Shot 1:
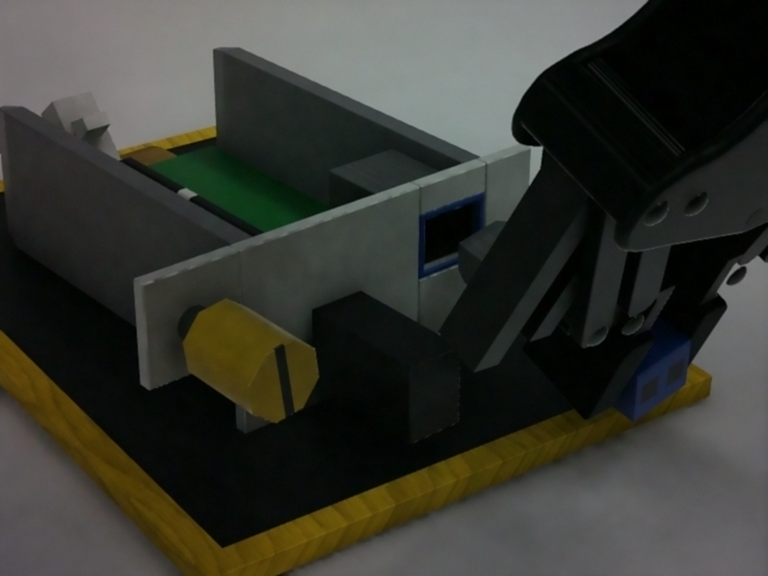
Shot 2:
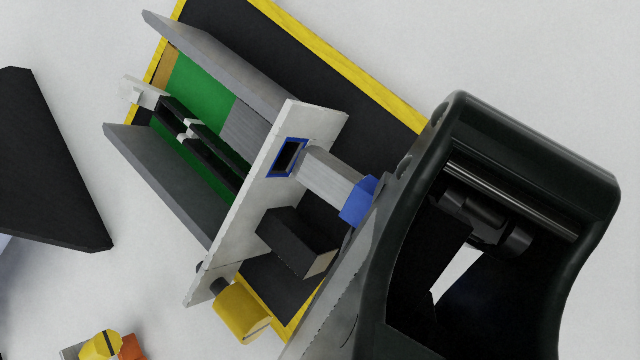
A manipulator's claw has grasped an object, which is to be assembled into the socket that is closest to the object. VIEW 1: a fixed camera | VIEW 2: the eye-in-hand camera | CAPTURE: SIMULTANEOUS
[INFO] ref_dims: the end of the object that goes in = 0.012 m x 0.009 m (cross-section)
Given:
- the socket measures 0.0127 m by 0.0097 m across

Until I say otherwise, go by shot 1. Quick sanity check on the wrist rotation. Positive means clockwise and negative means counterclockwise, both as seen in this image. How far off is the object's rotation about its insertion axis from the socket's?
-12°
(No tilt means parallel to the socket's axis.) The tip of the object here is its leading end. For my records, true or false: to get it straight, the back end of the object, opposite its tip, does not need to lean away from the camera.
True
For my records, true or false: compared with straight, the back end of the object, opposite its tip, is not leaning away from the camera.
False
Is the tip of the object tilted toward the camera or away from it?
toward
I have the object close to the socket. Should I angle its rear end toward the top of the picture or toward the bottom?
Top
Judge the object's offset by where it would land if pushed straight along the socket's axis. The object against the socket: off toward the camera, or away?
away
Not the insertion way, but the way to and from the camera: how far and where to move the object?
3.0 mm closer to the camera
